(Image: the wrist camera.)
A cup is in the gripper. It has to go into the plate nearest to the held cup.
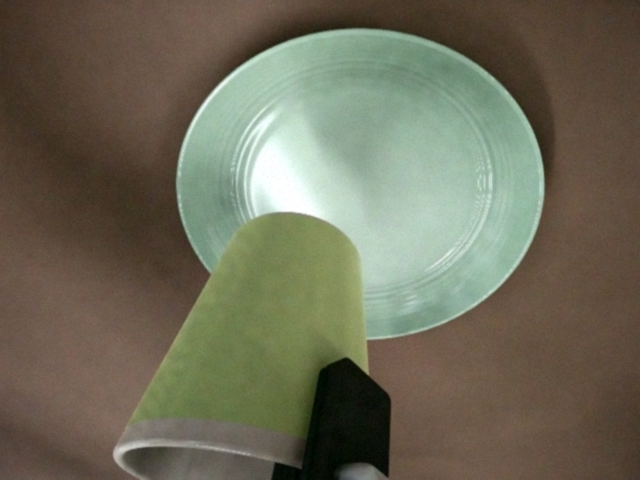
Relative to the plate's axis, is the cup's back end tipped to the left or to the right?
Left
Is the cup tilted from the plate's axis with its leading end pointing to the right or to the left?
Right
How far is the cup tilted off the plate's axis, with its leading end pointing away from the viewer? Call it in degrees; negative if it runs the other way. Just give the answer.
-10
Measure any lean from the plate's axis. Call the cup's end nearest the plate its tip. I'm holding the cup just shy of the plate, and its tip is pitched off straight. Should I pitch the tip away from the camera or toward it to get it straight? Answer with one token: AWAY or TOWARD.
AWAY
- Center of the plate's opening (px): (351, 225)
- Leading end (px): (296, 256)
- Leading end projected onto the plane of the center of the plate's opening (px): (309, 195)
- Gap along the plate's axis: 51 mm
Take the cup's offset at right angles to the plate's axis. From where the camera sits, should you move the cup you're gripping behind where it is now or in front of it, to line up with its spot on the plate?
Behind
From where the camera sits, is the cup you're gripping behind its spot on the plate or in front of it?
In front
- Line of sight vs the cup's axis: 51 deg
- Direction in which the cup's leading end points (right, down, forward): [0.13, -0.73, 0.67]
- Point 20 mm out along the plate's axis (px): (350, 247)
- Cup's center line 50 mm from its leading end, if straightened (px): (276, 348)
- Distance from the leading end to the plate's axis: 30 mm
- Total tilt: 10 deg
